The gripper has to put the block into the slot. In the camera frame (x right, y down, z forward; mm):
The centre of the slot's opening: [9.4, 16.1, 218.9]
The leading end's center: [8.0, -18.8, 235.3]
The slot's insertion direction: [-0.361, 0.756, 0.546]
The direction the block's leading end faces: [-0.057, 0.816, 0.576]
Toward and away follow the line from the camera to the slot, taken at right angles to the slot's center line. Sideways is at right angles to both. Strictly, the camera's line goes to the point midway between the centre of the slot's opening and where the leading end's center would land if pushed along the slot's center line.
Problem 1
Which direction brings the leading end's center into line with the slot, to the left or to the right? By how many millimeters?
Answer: right, 17.5 mm
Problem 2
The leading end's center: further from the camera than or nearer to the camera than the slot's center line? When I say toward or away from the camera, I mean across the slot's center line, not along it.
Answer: further
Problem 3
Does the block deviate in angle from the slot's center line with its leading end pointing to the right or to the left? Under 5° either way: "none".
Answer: right
